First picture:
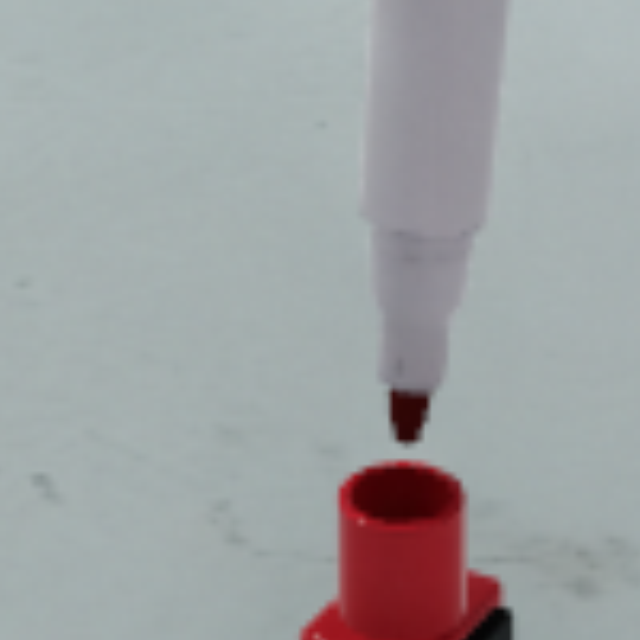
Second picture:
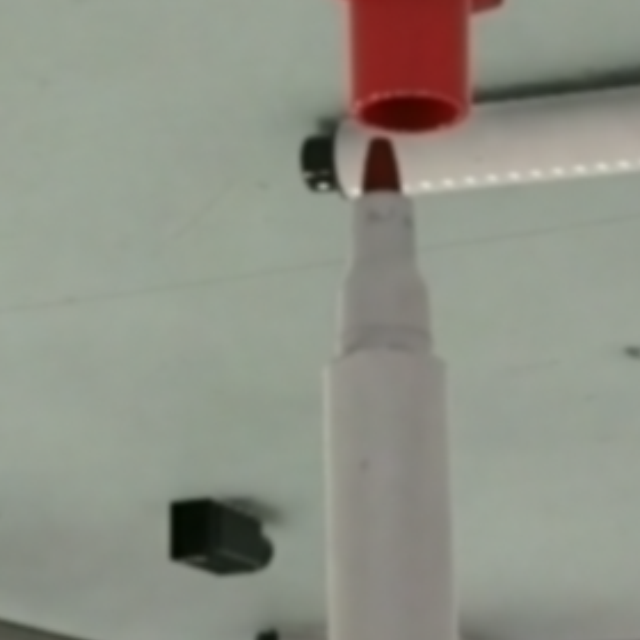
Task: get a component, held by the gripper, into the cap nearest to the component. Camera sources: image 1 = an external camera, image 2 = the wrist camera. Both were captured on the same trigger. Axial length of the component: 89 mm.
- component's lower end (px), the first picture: (406, 441)
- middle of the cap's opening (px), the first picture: (401, 494)
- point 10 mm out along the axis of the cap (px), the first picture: (399, 373)
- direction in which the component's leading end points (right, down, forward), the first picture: [-0.10, 0.85, 0.52]
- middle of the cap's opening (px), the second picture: (410, 113)
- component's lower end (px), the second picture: (380, 139)
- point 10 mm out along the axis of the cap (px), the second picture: (412, 240)
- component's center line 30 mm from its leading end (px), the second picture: (390, 524)
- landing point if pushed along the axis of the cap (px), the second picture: (379, 105)
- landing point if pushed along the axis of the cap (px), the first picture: (406, 472)
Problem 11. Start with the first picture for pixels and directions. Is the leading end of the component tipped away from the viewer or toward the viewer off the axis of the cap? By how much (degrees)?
toward, 2 degrees
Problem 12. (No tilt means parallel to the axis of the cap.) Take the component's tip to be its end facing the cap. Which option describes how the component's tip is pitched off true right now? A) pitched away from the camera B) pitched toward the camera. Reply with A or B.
B
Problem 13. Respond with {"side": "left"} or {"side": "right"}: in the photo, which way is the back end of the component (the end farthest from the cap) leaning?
{"side": "right"}
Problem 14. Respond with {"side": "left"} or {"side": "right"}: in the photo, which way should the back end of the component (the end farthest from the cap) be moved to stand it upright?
{"side": "left"}
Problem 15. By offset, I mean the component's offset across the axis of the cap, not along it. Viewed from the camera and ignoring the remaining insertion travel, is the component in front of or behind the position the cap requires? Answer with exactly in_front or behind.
behind
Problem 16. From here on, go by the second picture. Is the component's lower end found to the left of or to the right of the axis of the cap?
left
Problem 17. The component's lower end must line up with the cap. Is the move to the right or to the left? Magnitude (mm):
right, 2.3 mm
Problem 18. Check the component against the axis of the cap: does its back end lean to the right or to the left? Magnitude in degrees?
right, 1 degree
